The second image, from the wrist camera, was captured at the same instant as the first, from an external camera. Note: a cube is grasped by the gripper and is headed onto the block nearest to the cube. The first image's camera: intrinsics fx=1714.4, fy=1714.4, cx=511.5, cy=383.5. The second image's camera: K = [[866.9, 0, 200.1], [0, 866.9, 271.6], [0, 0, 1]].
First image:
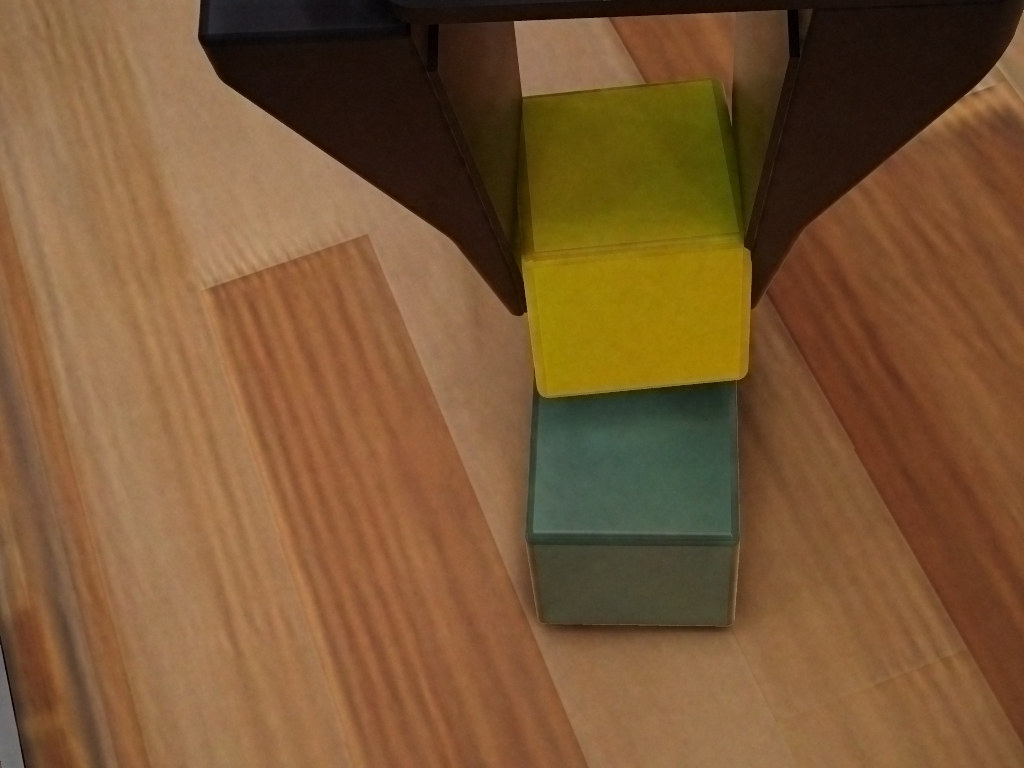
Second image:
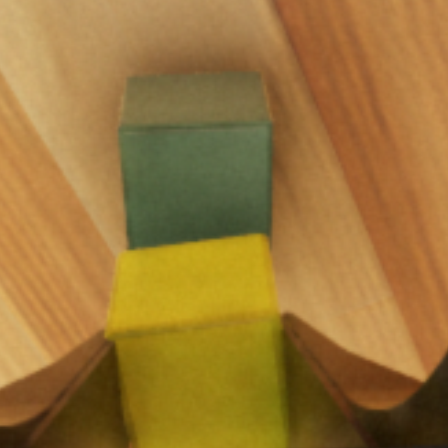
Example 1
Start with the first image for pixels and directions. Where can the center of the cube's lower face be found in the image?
[632, 308]

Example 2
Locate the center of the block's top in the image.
[634, 358]

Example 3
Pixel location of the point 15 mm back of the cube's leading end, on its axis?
[629, 237]

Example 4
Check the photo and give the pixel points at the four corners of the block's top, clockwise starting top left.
[541, 199], [733, 197], [741, 540], [522, 539]

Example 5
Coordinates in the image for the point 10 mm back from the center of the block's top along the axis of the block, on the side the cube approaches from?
[632, 319]

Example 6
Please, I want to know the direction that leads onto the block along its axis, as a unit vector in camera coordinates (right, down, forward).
[0.08, 0.55, 0.83]

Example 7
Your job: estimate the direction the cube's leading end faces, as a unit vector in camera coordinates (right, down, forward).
[0.09, 0.60, 0.79]

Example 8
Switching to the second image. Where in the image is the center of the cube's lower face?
[202, 306]

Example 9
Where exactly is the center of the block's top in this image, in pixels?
[200, 259]

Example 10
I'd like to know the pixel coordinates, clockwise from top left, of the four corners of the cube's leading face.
[116, 249], [266, 229], [282, 360], [143, 376]

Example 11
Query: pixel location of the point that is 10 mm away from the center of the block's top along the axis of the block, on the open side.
[200, 286]

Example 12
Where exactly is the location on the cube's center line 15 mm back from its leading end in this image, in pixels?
[203, 350]

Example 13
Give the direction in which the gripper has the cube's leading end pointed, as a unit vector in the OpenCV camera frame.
[-0.01, -0.49, 0.87]

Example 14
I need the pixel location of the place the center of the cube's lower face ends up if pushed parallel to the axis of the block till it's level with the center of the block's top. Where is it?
[201, 265]

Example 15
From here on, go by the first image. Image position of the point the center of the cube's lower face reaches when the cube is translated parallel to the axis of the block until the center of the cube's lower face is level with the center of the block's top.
[635, 366]

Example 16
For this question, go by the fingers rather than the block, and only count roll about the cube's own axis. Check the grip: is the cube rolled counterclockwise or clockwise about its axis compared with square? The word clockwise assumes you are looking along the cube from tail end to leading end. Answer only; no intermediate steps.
Counterclockwise

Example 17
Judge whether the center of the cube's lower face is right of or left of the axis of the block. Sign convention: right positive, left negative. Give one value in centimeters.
0.01

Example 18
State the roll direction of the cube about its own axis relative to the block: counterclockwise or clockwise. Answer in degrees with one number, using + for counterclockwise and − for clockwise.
6

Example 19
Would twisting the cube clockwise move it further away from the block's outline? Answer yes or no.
No

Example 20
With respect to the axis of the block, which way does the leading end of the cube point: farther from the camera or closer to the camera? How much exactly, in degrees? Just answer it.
4° closer

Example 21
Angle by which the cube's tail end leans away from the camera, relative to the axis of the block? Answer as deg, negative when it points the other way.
4

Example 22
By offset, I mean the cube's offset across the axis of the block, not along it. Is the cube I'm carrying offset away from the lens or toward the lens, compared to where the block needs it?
It's offset toward the lens.
